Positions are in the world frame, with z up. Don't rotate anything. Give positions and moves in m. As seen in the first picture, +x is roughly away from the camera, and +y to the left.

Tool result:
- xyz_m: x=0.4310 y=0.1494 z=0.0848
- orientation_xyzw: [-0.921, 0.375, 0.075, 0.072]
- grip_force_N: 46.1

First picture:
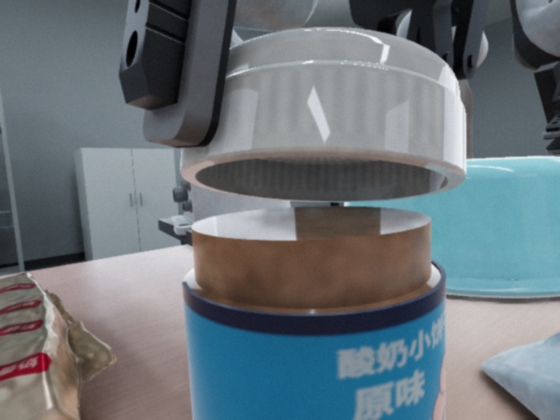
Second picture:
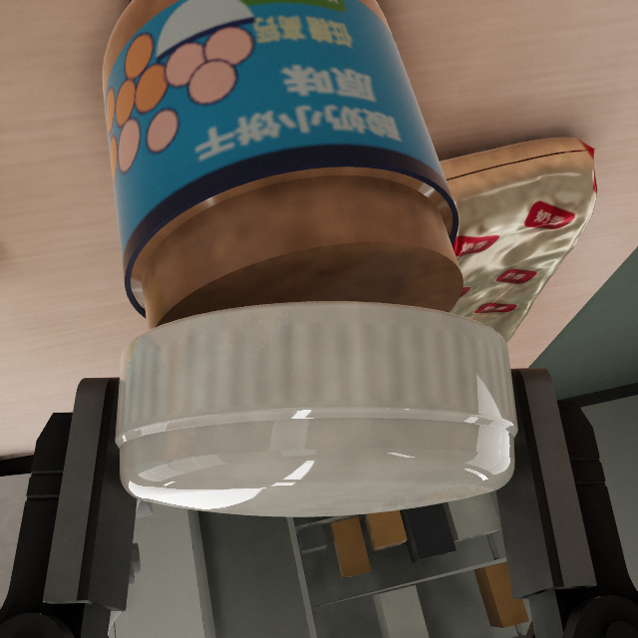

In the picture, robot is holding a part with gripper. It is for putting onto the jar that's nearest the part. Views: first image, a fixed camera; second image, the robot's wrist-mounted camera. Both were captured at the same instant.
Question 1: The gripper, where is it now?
x=0.4310 y=0.1494 z=0.0848
